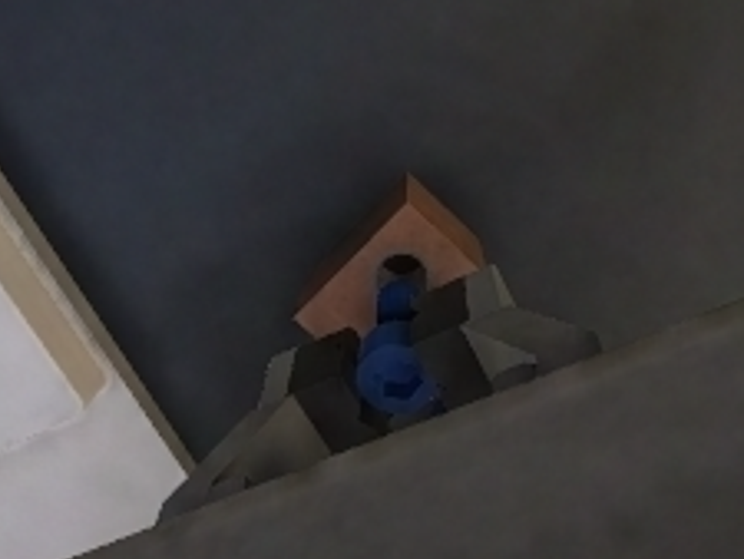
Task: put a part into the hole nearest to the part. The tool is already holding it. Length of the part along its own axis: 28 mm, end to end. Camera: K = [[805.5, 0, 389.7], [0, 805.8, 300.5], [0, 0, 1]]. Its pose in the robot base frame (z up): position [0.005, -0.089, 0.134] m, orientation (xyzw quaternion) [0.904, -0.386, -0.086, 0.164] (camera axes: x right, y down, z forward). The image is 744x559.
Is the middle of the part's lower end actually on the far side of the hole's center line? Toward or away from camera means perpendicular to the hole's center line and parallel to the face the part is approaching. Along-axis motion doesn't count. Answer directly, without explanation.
yes

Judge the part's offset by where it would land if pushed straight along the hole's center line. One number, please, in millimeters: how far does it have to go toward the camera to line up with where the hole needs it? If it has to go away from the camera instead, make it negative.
+3.3 mm

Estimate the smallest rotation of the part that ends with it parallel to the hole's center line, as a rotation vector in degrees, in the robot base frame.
[-4, 5, 0]

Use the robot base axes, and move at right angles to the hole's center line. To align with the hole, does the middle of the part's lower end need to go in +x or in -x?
+x

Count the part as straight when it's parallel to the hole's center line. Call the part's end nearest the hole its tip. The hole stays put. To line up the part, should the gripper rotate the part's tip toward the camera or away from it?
Rotate the tip 6° away from the camera.

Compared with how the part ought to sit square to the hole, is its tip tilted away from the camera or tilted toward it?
Toward it

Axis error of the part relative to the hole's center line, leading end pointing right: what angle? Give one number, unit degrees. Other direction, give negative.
0

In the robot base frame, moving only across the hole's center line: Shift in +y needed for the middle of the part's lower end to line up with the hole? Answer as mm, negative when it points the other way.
2.2

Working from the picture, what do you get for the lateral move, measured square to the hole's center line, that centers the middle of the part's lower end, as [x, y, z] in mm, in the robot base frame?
[2.5, 2.2, 0.0]
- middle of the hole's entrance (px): (400, 279)
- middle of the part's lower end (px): (399, 299)
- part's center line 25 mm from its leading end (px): (395, 371)
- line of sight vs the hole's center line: 20°
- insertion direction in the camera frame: [0.03, -0.36, 0.93]
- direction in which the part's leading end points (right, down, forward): [0.04, -0.46, 0.89]
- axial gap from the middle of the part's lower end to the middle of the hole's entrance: 1.7 mm
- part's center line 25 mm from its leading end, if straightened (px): (397, 356)
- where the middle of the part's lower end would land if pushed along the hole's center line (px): (399, 295)
